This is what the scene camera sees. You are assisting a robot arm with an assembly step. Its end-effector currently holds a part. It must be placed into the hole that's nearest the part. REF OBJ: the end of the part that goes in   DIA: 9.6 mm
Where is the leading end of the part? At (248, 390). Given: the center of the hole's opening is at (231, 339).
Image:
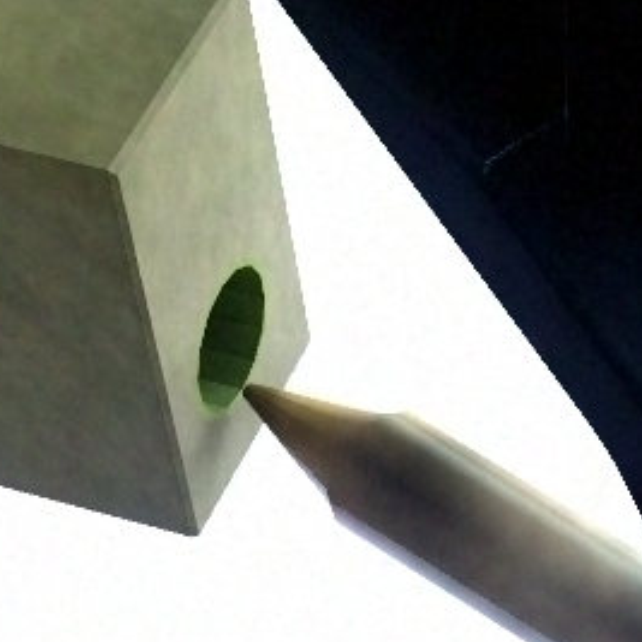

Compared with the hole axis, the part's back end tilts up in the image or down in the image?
down
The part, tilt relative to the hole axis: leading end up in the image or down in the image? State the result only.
up
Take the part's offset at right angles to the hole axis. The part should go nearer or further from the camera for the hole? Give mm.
Nearer, 2.6 mm.
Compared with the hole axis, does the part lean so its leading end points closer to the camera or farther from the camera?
farther
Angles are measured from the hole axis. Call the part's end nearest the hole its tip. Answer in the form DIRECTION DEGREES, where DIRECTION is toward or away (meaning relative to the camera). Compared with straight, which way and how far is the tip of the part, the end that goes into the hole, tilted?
away 15
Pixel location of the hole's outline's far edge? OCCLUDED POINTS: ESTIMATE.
(259, 346)
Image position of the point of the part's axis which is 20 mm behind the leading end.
(447, 513)
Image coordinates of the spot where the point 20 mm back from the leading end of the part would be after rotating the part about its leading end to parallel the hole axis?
(502, 454)
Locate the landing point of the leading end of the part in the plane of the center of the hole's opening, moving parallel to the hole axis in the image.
(233, 386)
